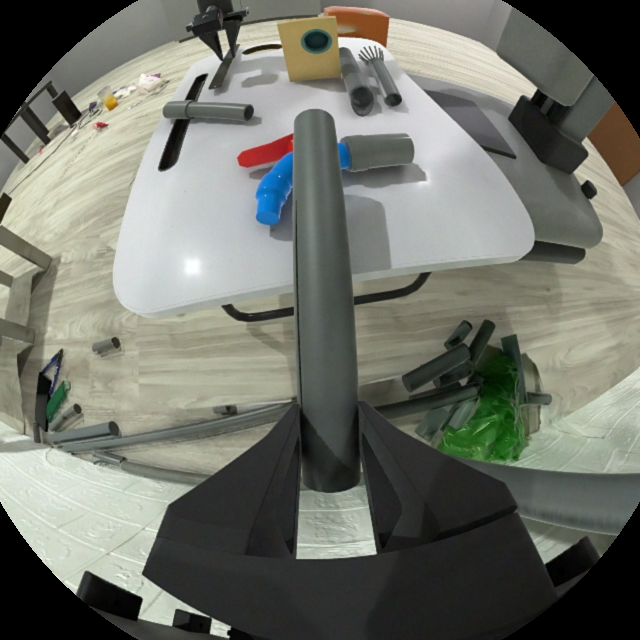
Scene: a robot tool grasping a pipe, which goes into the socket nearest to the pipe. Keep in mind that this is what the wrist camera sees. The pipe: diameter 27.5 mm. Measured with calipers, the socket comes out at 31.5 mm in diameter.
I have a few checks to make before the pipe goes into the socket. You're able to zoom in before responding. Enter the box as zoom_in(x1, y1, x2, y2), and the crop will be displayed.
zoom_in(160, 0, 450, 290)
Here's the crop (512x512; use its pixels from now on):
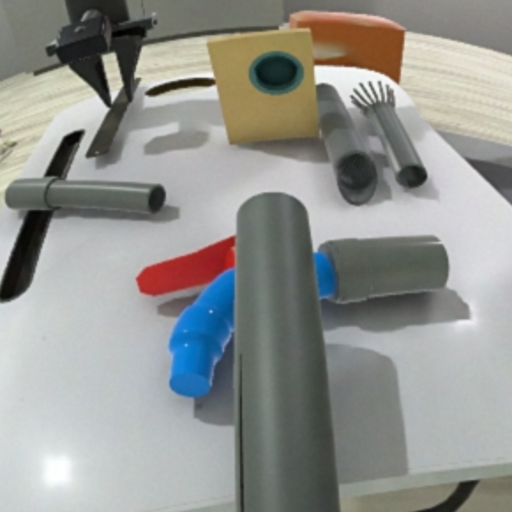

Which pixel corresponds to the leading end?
[272, 218]

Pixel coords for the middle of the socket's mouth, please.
[276, 73]

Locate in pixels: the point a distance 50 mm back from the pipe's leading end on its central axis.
[277, 307]

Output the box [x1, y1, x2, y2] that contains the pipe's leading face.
[236, 191, 308, 243]

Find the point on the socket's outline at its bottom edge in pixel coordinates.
[276, 90]

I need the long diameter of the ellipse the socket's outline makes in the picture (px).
45 px

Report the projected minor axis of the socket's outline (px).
35 px

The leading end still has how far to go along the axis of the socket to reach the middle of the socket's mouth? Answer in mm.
Hard to tell when looking along the axis: about 183 to 223 mm. A look from the side would help.

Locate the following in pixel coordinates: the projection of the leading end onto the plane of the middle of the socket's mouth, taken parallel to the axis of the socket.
[270, 84]

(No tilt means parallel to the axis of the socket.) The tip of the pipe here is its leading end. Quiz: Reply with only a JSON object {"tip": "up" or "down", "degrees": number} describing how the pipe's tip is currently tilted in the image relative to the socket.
{"tip": "up", "degrees": 5}

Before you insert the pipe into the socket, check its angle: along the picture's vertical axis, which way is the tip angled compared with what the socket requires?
Up

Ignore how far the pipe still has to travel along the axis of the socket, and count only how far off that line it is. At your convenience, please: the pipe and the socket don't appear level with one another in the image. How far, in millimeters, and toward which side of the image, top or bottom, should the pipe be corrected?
Toward the top, 9.9 mm

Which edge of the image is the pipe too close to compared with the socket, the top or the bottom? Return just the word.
bottom

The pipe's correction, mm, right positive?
4.5 mm

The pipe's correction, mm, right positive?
4.5 mm

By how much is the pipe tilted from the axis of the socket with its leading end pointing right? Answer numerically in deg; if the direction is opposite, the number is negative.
-1
